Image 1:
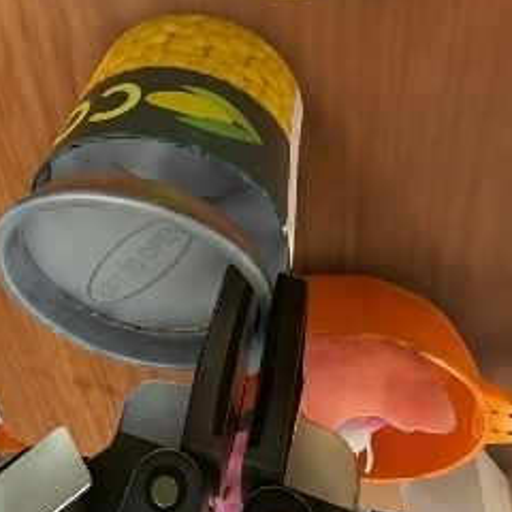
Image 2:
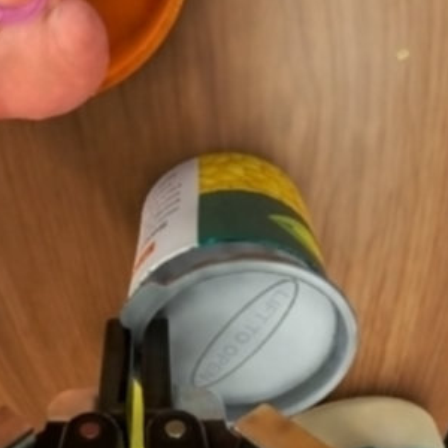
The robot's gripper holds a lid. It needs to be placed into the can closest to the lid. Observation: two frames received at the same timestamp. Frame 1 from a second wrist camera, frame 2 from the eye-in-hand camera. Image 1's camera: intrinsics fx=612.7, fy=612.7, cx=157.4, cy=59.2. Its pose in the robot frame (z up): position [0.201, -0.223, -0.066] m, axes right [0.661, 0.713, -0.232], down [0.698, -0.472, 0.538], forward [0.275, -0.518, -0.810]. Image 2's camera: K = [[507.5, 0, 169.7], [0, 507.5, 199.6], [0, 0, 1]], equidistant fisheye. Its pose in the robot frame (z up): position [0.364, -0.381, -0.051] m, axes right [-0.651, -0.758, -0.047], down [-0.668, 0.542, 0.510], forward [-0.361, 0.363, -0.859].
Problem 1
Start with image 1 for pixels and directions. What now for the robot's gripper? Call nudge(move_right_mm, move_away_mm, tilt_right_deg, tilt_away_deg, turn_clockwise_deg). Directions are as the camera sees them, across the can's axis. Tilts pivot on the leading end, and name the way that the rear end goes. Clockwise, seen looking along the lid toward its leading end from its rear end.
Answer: nudge(2.5, -1.1, -1, -6, 0)
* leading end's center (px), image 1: (137, 257)
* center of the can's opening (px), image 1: (154, 238)
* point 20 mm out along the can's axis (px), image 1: (132, 311)
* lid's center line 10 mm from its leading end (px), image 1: (126, 296)
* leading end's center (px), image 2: (241, 336)
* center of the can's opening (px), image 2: (232, 323)
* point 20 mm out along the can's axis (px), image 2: (235, 373)
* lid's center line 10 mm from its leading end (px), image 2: (244, 359)
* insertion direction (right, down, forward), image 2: [0.05, -0.51, 0.86]
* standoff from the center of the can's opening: 6 mm
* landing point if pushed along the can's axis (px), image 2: (240, 322)
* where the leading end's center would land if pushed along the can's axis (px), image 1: (144, 238)
